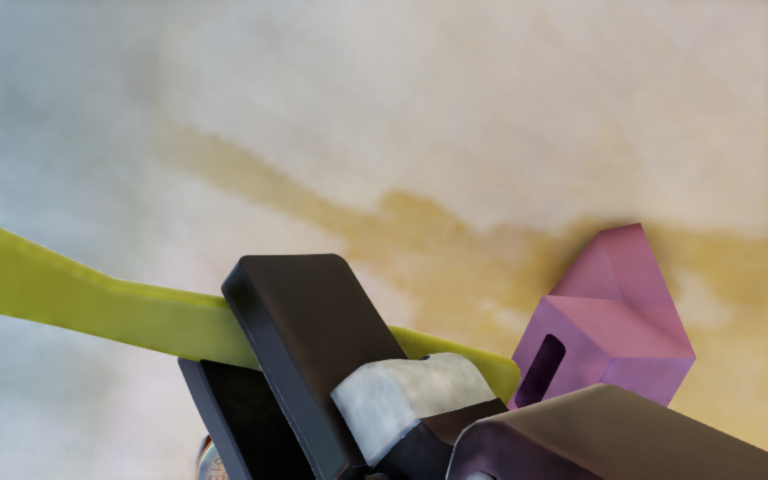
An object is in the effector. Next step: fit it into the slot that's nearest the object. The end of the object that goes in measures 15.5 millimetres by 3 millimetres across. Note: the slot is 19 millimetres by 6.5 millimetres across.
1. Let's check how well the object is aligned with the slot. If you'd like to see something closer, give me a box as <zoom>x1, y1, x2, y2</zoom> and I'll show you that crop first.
<zoom>460, 290, 640, 470</zoom>
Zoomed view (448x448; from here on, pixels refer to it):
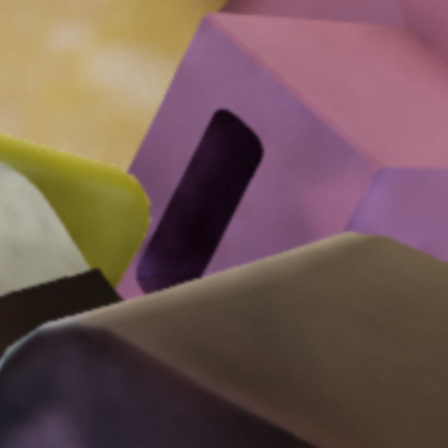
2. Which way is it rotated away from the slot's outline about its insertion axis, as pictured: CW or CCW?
CCW
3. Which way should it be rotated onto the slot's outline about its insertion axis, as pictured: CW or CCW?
CW
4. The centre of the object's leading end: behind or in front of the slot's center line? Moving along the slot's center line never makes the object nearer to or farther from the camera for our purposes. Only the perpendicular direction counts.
in front
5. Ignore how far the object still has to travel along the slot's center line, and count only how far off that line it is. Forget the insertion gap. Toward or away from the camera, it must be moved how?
Away from the camera
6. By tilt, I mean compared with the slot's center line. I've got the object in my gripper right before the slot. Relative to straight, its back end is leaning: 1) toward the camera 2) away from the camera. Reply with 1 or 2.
2
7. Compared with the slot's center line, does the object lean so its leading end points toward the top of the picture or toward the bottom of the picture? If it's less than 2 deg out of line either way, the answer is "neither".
down
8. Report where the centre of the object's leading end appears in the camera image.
(125, 256)
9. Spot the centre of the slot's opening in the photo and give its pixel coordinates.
(197, 214)
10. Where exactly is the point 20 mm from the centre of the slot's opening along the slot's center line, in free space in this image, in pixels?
(17, 217)
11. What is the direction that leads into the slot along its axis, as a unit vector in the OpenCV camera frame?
[0.83, 0.09, 0.55]
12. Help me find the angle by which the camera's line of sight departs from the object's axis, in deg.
49.4 deg
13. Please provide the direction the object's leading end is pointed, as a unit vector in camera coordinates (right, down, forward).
[0.84, 0.27, 0.47]
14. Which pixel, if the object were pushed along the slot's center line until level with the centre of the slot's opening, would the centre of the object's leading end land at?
(220, 253)
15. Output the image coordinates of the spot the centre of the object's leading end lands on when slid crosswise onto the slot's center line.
(103, 216)
